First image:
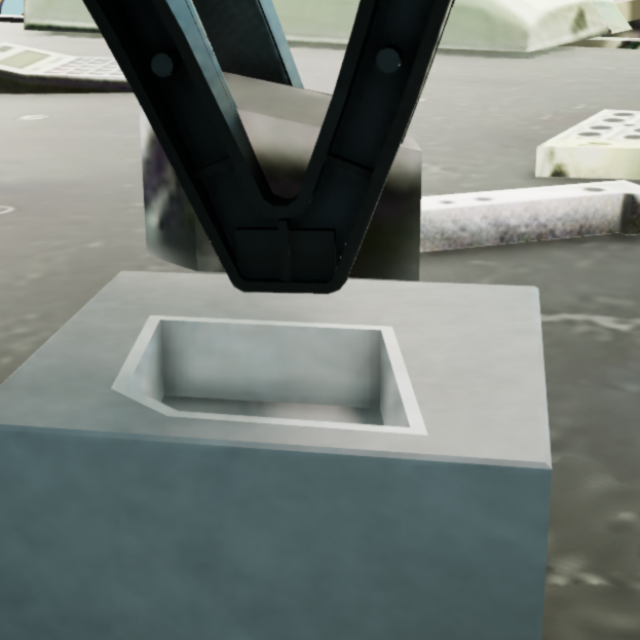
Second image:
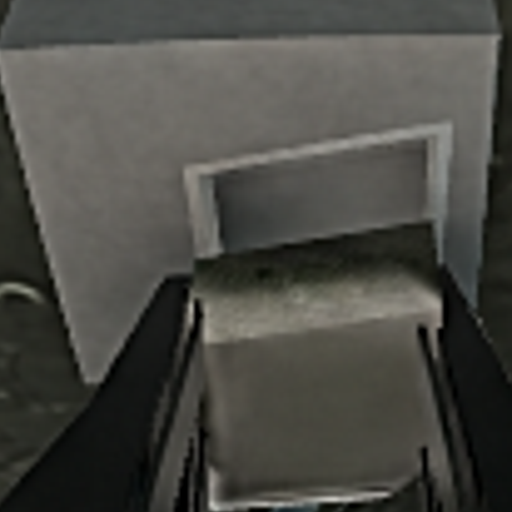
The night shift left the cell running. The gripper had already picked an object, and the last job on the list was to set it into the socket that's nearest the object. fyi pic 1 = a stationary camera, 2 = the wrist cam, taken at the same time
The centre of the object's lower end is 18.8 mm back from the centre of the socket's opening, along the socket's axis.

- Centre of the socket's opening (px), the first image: (269, 366)
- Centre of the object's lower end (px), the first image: (282, 240)
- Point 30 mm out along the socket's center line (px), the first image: (265, 160)
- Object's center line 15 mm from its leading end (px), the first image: (281, 133)
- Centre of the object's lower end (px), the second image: (316, 319)
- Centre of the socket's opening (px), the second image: (319, 239)
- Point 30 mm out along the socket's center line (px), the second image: (317, 389)
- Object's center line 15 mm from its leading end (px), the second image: (315, 401)
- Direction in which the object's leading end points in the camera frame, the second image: [-0.01, -0.76, 0.65]
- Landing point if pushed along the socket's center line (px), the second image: (317, 230)
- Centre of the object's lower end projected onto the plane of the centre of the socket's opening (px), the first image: (284, 367)
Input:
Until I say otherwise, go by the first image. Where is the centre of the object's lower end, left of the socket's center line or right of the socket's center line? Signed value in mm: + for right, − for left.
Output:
2.2
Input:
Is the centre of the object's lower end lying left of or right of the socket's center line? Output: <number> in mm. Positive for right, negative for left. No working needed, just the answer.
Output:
2.2
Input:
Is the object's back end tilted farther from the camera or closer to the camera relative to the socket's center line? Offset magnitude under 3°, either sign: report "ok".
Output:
ok
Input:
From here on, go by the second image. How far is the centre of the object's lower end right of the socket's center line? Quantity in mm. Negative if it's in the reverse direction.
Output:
-0.3
